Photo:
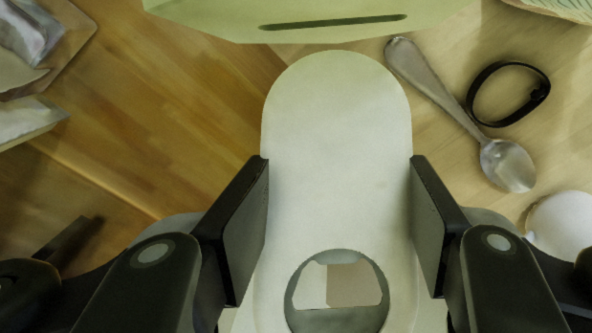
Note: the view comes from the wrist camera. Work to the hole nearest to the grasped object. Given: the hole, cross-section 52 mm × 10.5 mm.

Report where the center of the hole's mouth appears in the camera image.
[334, 22]
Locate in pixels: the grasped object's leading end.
[338, 51]
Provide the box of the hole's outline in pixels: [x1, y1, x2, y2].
[258, 14, 407, 30]
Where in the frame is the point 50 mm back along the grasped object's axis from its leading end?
[338, 195]
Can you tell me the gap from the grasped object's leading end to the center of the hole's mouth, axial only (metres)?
0.010 m
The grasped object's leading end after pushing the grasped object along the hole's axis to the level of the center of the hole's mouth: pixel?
[335, 23]
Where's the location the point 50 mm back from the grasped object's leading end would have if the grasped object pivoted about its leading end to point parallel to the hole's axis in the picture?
[352, 182]
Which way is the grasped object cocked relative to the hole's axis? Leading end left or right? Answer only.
Right
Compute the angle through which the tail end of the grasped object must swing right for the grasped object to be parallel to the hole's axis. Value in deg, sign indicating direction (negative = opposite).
6
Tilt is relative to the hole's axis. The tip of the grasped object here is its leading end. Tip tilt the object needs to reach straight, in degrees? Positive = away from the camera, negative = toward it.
-20°
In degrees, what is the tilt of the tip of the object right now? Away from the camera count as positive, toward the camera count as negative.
+20°
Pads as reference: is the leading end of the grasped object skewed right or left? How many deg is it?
Left, 1°
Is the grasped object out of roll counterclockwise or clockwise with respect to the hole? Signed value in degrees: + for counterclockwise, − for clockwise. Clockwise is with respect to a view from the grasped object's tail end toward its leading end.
-1
